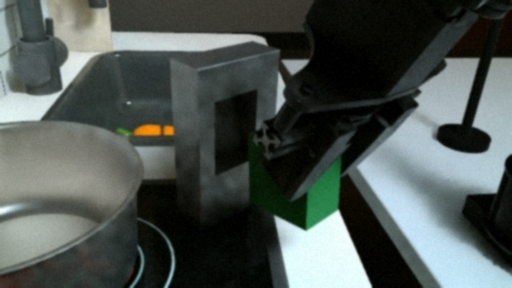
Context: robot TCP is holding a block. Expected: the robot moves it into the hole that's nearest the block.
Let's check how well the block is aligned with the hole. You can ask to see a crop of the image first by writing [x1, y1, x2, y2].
[150, 40, 350, 240]
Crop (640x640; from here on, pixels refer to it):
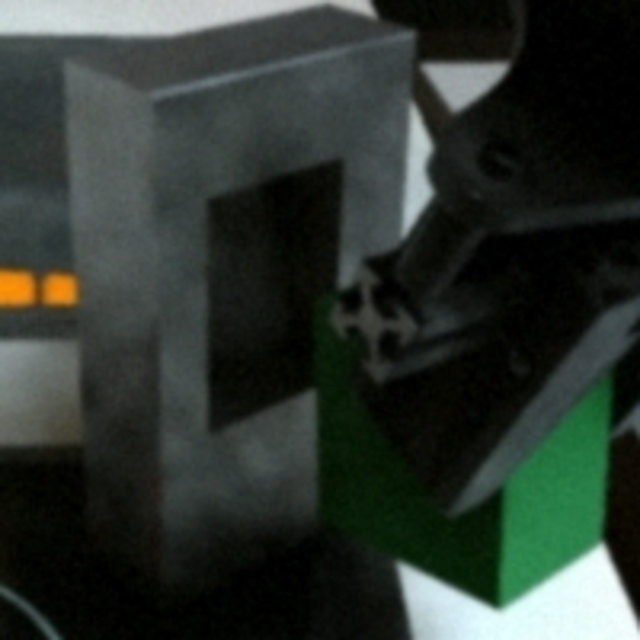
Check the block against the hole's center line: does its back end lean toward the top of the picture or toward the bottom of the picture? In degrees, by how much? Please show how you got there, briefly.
Leading end at [371, 388]
30 mm back along its center line: [516, 447]
If it were straight, that would be at [513, 464]
The difference has a component of 16.3 px toward the top of the picture
At about 6.7 px/mm, that's 16.3 / 6.7 = 2.4 mm
Its back end leans asin(2.4 / 30) = 5° that way, so its leading end points toward the bottom of the picture
Final answer: 5 deg up
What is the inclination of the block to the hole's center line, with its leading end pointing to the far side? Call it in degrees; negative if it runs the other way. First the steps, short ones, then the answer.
Leading end at [371, 388]
30 mm back along its center line: [516, 447]
If it were straight, that would be at [513, 464]
The difference has a component of 4.0 px to the near side
At about 3.4 px/mm, that's 4.0 / 3.4 = 1.2 mm
Its back end leans asin(1.2 / 30) = 2° that way, so its leading end points to the far side
Final answer: +2
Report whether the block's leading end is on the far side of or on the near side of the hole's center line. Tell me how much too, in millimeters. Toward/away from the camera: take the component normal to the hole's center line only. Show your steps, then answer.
Leading end at [371, 388], hole at [275, 296]
Gap along the axis ≈ 19.6 mm
Pushed straight in, it lands at [289, 344]
Its miss has a component of 35.0 px to the far side
Scale that way ≈ 3.88 px/mm
Offset = 35.0 / 3.88 = 9.0 mm
Final answer: 9.0 mm to the far side
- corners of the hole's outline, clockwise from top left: [206, 198], [343, 156], [334, 379], [207, 435]
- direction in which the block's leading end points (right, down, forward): [-0.71, -0.27, 0.65]
